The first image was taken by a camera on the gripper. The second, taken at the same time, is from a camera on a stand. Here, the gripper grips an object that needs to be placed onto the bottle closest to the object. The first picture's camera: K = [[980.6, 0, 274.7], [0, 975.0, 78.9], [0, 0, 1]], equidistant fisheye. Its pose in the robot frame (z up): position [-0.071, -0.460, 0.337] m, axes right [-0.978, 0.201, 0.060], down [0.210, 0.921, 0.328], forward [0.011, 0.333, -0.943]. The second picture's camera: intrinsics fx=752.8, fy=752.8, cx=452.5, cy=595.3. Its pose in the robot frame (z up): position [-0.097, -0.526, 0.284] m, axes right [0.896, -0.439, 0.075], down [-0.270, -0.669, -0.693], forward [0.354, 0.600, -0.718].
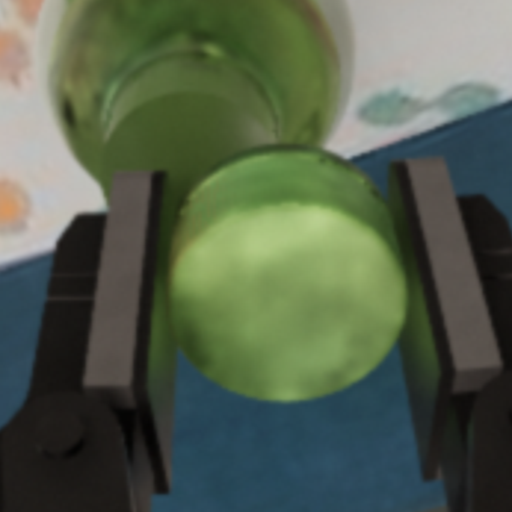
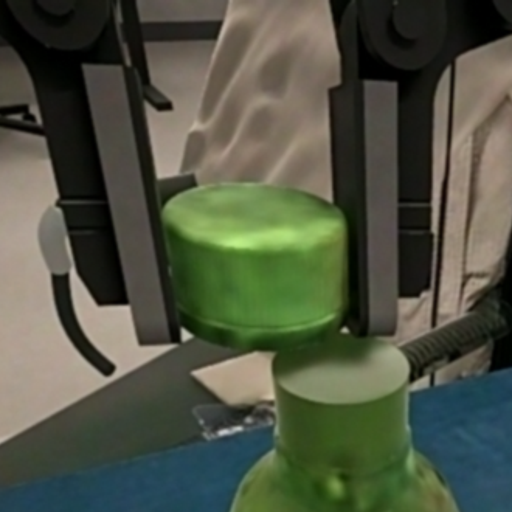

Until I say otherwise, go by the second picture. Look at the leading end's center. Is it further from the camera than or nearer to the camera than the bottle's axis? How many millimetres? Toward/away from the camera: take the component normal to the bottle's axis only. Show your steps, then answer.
The second picture: leading end at (263, 311), bottle at (341, 365)
The first picture: leading end at (283, 244), bottle at (189, 176)
Let g be the gap along the axis, d the offset away from the second picture's camera, and s the offset to the right in the second picture
s ≈ -13.2 mm
In the second picture it looks 9.2 mm out along the axis: 0.87 g + 0.49 d + 0.03 s = 9.2
In the first picture it looks 8.6 mm out along the axis: 0.42 g + 0.91 d = 8.6
Solving: g = 7.7 mm, d = 5.9 mm
So: further, 5.9 mm
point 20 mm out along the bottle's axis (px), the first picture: (185, 245)
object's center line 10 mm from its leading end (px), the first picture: (285, 281)
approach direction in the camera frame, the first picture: [-0.06, -0.33, 0.94]
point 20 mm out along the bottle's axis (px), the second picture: (337, 254)
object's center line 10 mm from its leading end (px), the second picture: (259, 254)
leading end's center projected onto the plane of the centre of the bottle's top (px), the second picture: (267, 350)
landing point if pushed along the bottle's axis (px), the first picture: (279, 218)

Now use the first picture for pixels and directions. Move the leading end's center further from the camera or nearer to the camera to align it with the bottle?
nearer

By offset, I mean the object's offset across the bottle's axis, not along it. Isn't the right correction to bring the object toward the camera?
Yes
